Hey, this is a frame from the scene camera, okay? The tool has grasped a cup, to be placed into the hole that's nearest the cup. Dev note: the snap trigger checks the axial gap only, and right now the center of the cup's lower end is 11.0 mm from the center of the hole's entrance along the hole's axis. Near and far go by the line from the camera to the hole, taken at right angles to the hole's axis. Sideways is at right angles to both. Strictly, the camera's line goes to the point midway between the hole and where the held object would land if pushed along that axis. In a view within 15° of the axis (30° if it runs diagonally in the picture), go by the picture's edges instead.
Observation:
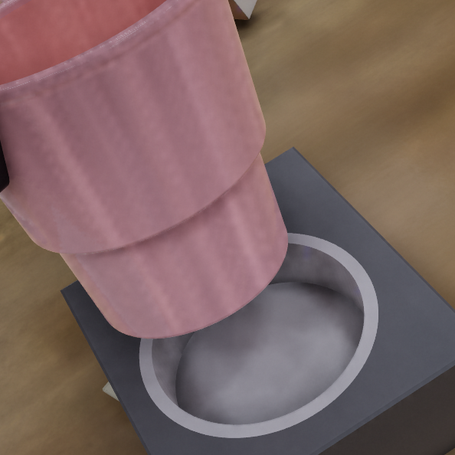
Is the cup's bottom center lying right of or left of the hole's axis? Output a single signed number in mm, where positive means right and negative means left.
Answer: -6.3
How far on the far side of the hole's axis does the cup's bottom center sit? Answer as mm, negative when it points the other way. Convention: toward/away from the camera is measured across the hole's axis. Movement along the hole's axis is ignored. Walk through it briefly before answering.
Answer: Bottom at [195, 271], hole at [254, 327]
Gap along the axis ≈ 11.0 mm
Pushed straight in, it lands at [210, 299]
Its miss has a component of 45.4 px farther from the camera
Scale that way ≈ 3.14 px/mm
Offset = 45.4 / 3.14 = 14.5 mm
Answer: 14.5
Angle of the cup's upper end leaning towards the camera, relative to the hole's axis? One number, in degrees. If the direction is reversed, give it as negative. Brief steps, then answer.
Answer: If it were straight, the cup would be seen about 45° from end-on
It's seen about 58° from end-on
Its upper end leans 58 - 45 = 13° farther from the camera, so its bottom points closer to the camera
Answer: -13
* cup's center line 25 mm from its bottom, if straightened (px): [155, 198]
